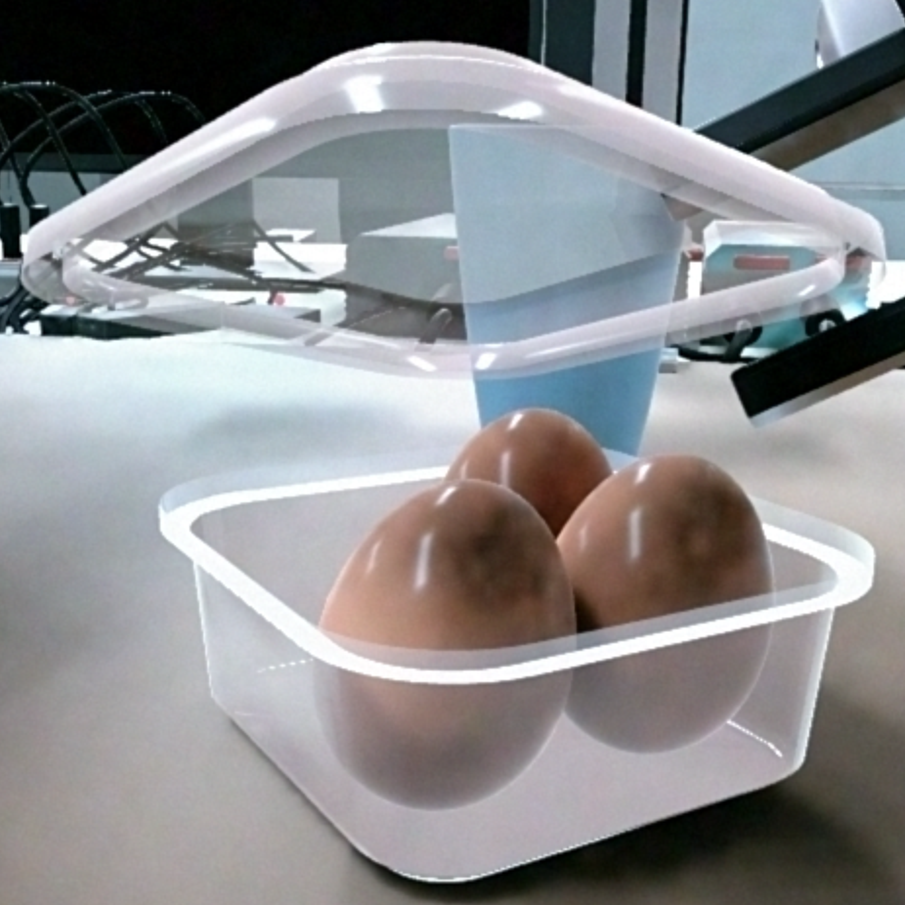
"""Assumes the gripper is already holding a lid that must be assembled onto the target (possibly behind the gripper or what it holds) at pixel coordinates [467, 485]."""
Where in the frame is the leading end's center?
(446, 289)
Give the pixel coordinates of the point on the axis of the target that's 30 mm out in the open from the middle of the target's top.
(471, 291)
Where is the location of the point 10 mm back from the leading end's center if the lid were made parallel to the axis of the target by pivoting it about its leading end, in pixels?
(447, 219)
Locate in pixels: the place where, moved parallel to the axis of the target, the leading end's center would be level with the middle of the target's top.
(443, 490)
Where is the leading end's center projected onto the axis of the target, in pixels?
(471, 287)
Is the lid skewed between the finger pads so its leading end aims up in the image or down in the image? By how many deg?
68° down
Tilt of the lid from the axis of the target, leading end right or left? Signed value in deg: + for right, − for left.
0
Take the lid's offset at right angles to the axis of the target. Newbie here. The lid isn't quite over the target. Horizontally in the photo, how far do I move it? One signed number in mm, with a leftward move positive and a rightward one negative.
-3.6 mm
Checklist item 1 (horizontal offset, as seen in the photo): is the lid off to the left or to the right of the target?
Left
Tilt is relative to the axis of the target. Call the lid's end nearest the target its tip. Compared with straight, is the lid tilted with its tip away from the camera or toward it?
It's tilted with its tip toward the camera.
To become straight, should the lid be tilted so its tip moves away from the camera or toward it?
It should be tilted so its tip moves away from the camera.
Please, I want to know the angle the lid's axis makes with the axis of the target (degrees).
22
